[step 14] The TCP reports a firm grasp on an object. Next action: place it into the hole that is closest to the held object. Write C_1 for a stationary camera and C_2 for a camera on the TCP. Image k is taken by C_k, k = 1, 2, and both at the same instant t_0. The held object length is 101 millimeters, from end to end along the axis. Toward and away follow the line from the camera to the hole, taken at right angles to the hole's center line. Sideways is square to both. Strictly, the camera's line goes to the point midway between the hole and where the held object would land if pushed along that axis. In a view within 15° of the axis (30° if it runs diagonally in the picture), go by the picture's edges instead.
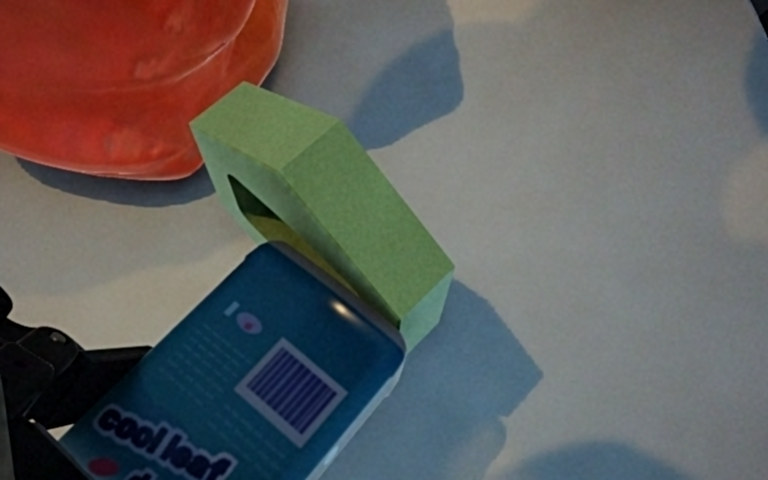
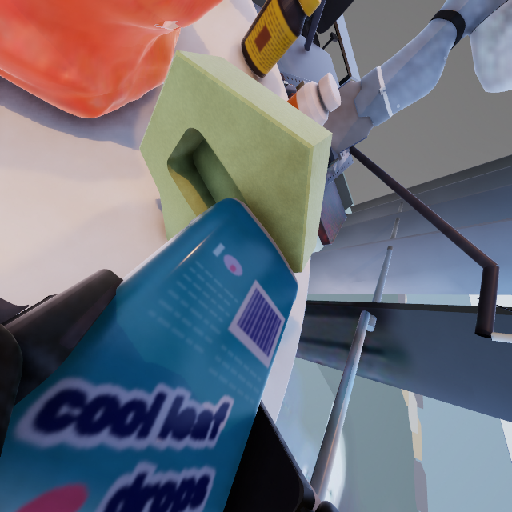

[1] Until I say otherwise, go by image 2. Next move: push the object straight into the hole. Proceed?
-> Not yet. Tilt the object's rear end 6 degrees up in the image and 3 degrees away from the camera, pivoting on its leading end. Move the object 28.4 mm up in the image and 5.1 mm away from the camera. Then slide it straight in.
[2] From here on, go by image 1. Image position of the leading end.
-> [341, 301]
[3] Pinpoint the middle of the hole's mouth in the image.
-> [295, 252]
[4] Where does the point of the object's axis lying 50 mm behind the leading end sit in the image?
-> [230, 421]
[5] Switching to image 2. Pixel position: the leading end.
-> [252, 249]
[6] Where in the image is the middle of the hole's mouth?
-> [216, 208]
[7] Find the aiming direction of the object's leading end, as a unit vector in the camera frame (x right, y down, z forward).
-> [0.41, -0.65, 0.64]
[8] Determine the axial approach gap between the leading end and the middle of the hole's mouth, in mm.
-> 3.7 mm
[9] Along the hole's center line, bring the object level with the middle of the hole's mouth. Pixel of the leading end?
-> [256, 245]
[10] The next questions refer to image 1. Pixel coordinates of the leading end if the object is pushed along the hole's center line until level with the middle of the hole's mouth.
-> [349, 293]
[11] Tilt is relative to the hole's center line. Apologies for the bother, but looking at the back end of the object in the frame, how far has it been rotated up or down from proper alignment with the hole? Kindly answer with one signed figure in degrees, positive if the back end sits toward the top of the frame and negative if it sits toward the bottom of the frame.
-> -4°
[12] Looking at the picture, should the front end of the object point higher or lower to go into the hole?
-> lower
